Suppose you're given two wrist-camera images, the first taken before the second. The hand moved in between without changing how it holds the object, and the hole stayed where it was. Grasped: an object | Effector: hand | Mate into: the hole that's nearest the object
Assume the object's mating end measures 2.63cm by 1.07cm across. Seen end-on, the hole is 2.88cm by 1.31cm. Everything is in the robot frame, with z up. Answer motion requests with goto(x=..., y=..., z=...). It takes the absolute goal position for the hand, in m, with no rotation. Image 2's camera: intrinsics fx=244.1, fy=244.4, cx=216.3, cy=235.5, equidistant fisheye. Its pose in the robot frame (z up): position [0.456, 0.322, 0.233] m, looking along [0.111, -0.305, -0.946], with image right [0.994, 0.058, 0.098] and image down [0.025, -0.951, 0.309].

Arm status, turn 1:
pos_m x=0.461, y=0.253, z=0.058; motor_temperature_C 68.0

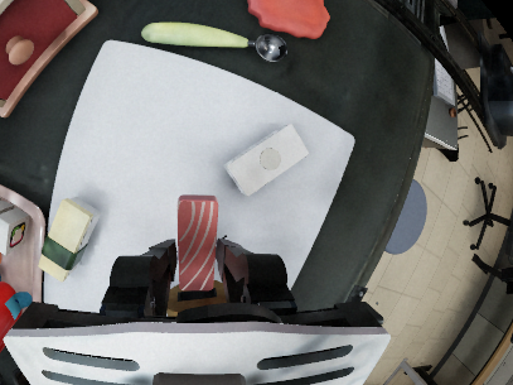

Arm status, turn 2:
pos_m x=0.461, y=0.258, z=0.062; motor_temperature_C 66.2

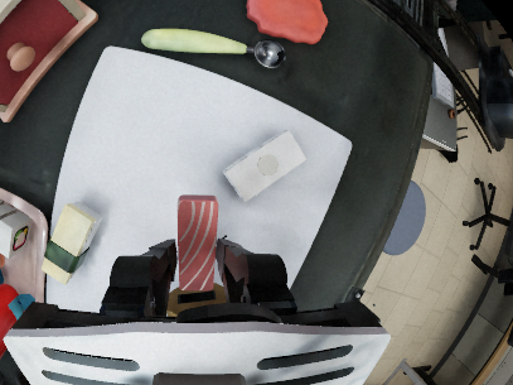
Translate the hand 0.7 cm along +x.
goto(x=0.468, y=0.258, z=0.062)

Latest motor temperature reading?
66.2 C

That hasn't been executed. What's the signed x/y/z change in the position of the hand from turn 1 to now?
x=0.000, y=0.005, z=0.004
